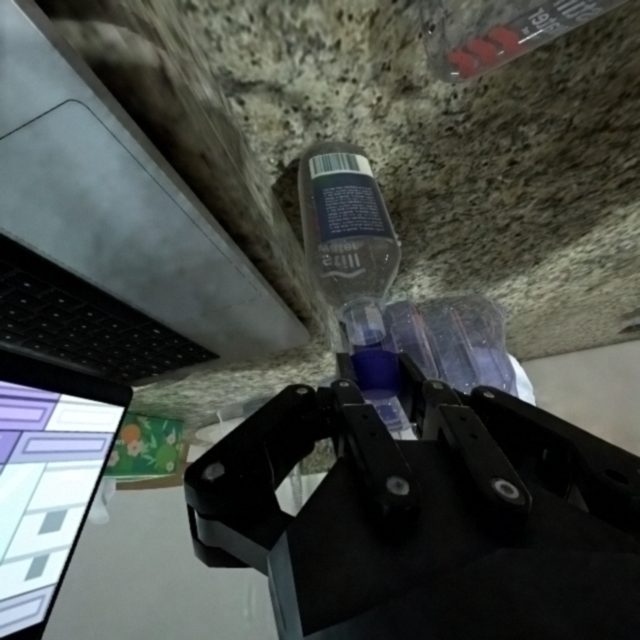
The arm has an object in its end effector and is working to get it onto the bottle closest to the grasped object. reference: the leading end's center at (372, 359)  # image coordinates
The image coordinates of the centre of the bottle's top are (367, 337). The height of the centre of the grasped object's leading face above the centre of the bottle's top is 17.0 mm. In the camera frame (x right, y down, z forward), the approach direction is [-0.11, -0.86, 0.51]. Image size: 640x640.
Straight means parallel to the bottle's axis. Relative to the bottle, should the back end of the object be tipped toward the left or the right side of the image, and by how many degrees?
Toward the right side, 6 degrees
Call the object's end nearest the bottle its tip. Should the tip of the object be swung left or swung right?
It should be swung left.
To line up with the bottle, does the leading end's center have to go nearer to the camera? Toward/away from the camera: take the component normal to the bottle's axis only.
No
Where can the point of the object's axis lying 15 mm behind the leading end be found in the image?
(374, 385)
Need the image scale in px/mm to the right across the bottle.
1.6
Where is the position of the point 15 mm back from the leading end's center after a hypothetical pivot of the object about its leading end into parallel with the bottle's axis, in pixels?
(377, 384)
